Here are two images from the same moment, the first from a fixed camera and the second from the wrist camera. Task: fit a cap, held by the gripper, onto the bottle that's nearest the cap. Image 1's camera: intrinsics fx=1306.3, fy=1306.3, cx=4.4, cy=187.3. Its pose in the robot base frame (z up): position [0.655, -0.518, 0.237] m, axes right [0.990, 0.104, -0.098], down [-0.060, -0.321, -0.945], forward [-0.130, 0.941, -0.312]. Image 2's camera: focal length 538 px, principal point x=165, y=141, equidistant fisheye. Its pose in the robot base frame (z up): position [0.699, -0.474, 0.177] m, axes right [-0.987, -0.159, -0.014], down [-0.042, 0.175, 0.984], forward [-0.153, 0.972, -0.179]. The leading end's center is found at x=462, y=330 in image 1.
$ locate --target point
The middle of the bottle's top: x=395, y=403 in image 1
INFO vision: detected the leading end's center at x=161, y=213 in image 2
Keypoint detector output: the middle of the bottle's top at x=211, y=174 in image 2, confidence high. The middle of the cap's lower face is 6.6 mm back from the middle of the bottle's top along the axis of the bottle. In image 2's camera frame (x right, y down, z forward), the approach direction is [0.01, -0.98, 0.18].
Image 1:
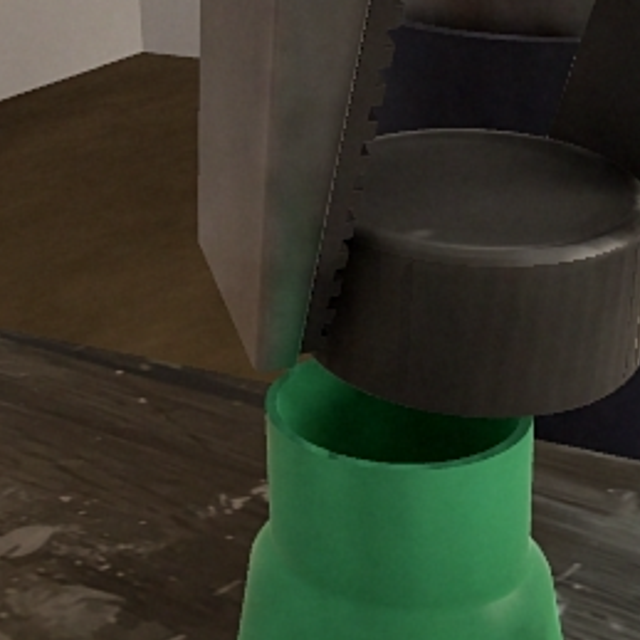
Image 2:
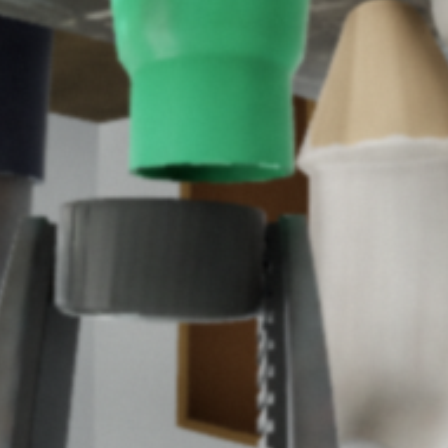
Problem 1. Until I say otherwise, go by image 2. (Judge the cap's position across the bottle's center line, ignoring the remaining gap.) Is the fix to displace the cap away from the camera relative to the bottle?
No

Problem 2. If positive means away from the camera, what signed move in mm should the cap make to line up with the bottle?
-2.2 mm

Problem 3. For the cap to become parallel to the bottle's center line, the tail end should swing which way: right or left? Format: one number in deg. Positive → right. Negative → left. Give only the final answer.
1

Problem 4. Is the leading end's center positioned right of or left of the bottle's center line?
left
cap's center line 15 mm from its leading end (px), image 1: x=470, y=205
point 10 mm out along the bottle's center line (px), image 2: x=211, y=233
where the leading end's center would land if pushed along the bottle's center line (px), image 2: x=162, y=175
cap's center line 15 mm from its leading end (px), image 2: x=159, y=300
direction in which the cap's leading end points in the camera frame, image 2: [0.03, -0.97, 0.25]
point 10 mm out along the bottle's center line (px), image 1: x=395, y=319

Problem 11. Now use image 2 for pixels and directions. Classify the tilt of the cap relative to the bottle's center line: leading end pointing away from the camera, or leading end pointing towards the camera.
away

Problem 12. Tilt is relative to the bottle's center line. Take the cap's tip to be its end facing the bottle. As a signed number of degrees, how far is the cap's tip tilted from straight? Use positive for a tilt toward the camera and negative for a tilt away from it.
-4°
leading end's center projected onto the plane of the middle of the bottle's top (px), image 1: x=461, y=384
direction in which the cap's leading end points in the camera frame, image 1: [0.08, 0.92, 0.38]

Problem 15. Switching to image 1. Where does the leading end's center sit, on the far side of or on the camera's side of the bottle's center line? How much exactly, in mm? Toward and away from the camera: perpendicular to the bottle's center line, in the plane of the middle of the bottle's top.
far side, 5.2 mm

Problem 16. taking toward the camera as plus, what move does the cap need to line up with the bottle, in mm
+5.2 mm
